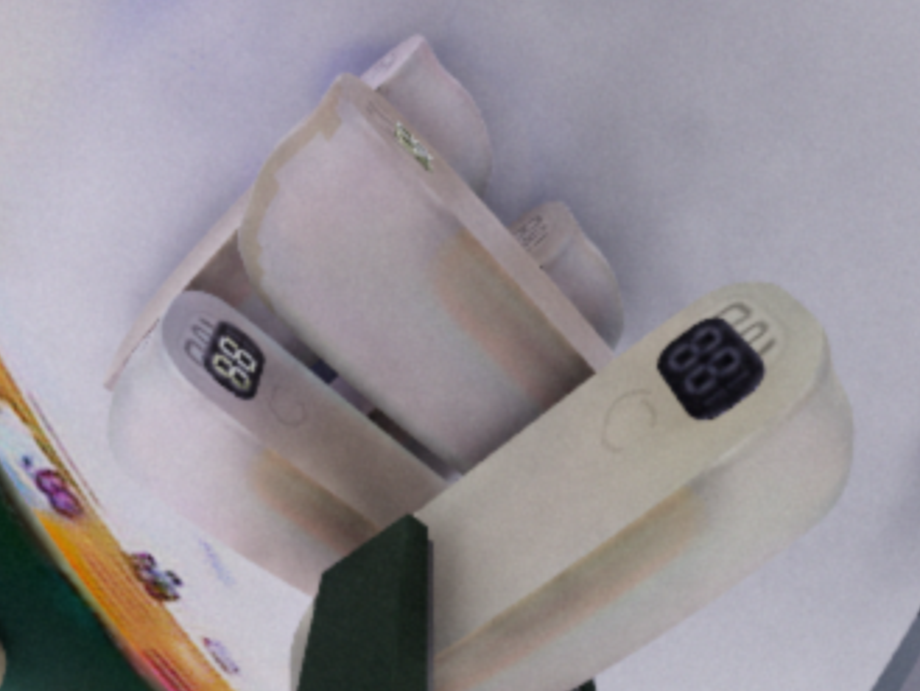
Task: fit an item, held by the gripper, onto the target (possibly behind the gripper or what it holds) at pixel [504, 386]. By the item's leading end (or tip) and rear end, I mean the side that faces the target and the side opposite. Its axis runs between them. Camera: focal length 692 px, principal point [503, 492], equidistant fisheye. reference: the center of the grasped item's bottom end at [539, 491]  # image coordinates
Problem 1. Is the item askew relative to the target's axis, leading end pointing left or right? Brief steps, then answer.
Leading end at [539, 491]
30 mm back along its center line: [581, 613]
If it were straight, that would be at [568, 619]
The difference has a component of 13.4 px right
At about 6.26 px/mm, that's 13.4 / 6.26 = 2.1 mm
Its rear end leans asin(2.1 / 30) = 4° that way, so its leading end points left
Answer: left

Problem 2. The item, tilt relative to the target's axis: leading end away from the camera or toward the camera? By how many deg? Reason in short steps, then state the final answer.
If it were straight, the item would be seen about 45° from end-on
It's seen about 43° from end-on
Its rear end leans 45 - 43 = 2° toward the camera, so its leading end points away from the camera
Answer: 2° away

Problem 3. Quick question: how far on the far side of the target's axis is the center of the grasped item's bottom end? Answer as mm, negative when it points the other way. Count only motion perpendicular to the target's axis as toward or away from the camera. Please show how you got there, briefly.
Leading end at [539, 491], target at [504, 386]
Gap along the axis ≈ 7.3 mm
Pushed straight on, it lands at [532, 466]
Its miss has a component of 83.6 px away from the camera
Scale that way ≈ 4.15 px/mm
Offset = 83.6 / 4.15 = 20.1 mm
Answer: +20.1

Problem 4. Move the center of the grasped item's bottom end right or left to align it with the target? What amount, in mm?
1.7 mm left
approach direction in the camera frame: [-0.13, -0.68, 0.72]
